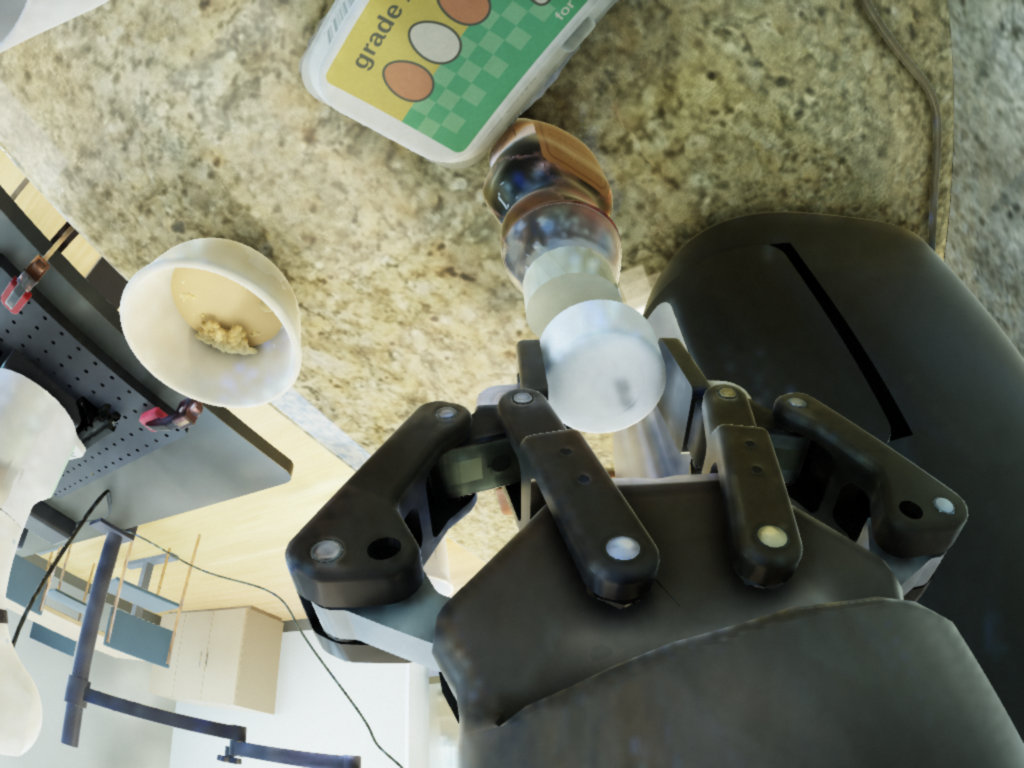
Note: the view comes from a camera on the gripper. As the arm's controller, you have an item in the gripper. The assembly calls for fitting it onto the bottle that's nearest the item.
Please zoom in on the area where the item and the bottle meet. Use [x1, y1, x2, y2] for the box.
[490, 190, 710, 410]
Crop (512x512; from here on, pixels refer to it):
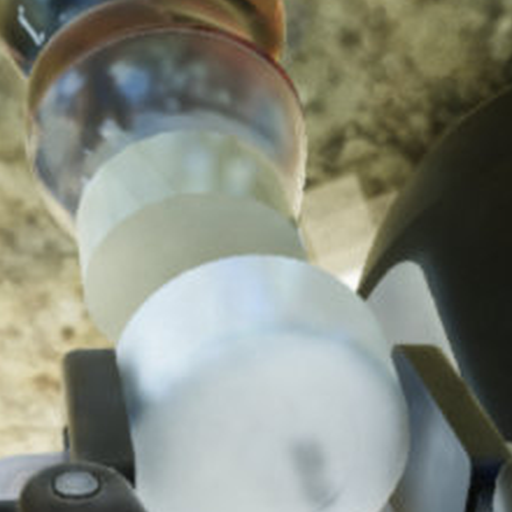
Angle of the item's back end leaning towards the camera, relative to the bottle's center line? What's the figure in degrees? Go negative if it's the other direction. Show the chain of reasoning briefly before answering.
If it were straight, the item would be seen about 47° from end-on
It's seen about 32° from end-on
Its back end leans 47 - 32 = 15° closer to the camera, so its leading end points farther from the camera
Final answer: +15
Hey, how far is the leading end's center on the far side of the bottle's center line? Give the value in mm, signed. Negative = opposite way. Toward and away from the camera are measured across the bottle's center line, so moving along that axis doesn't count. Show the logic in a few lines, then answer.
Leading end at x=250, y=382, bottle at x=196, y=283
Gap along the axis ≈ 19.9 mm
Pushed straight on, it lands at x=228, y=292
Its miss has a component of 15.7 px farther from the camera
Scale that way ≈ 4.77 px/mm
Offset = 15.7 / 4.77 = 3.3 mm
Final answer: +3.3
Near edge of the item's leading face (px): x=222, y=257
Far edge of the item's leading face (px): x=272, y=493
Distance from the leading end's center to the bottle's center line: 5.7 mm
